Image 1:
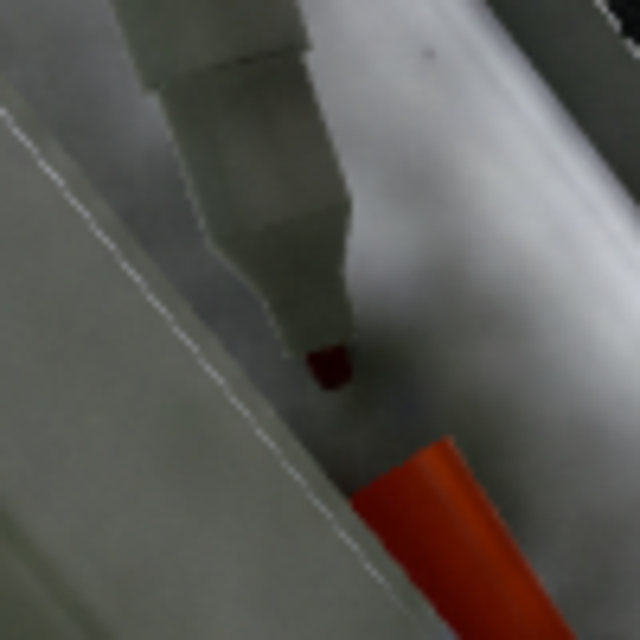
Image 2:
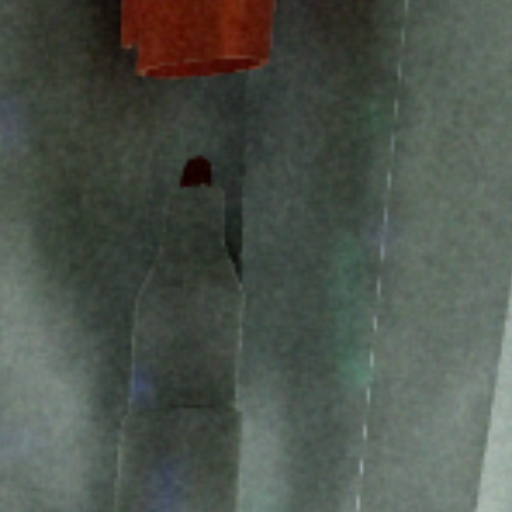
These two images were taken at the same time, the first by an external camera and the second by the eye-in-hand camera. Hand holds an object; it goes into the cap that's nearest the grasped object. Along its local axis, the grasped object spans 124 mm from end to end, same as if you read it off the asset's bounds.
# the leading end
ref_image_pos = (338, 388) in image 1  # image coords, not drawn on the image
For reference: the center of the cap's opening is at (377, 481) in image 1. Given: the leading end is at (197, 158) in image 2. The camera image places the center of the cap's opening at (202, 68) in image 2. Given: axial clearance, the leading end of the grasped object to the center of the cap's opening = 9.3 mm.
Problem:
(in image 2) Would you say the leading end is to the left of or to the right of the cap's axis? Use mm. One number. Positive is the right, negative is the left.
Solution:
0.3
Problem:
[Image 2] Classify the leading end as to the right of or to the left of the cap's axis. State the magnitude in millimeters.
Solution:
0.3 mm right
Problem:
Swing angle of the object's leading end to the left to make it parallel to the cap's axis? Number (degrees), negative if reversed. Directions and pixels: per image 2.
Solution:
-1
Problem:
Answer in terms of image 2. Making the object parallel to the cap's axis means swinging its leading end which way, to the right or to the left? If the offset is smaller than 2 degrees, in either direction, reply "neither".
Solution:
neither
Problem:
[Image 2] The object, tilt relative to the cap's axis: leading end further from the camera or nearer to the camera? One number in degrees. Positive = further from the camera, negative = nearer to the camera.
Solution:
16
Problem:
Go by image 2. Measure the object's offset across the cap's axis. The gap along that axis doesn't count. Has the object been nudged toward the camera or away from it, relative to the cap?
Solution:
Toward it
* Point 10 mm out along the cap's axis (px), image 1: (319, 392)
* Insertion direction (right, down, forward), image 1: [0.53, 0.84, 0.11]
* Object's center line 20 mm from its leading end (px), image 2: (186, 333)
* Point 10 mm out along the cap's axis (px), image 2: (194, 166)
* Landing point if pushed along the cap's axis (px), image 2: (205, 65)
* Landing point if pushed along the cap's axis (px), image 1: (392, 471)
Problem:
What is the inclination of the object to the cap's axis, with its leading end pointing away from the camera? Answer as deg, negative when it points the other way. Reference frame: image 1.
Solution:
8
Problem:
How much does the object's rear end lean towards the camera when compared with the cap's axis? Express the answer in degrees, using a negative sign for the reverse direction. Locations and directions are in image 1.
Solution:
8
